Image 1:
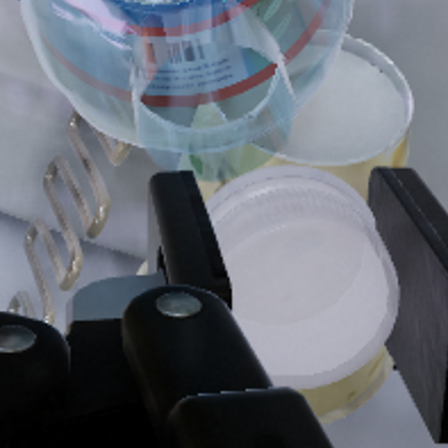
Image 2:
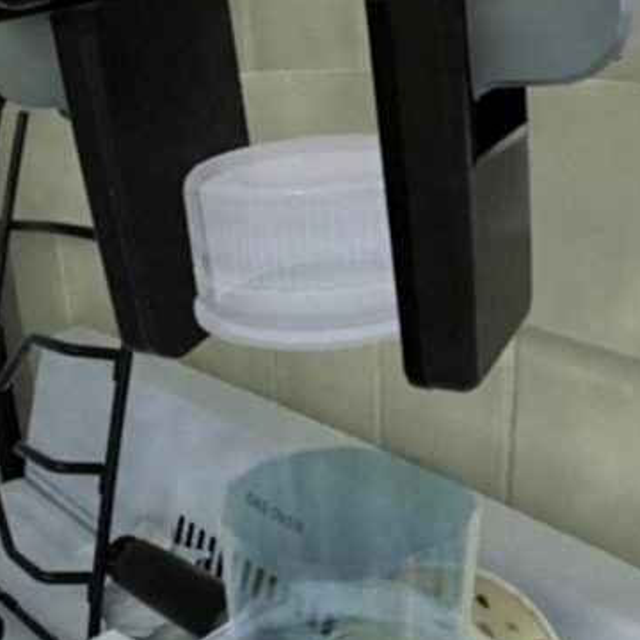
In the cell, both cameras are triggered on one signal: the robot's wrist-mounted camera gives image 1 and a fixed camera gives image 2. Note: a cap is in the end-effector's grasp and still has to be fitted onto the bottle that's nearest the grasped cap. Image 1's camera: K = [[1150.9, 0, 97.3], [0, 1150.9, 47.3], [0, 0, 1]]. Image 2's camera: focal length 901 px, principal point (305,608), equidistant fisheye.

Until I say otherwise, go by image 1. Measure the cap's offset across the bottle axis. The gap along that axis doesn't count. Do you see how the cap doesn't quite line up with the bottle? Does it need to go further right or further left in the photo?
It needs to go further left.
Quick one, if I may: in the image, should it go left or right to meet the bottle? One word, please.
left
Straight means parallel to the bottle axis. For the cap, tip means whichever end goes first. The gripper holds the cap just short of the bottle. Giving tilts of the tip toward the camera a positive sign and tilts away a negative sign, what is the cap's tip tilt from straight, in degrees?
-7°
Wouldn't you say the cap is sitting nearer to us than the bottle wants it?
No
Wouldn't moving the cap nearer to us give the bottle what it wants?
Yes
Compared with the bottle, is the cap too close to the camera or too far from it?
Too far
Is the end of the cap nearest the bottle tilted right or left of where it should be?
left
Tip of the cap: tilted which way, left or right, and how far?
2° to the left
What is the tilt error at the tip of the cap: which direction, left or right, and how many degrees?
Left, 2°
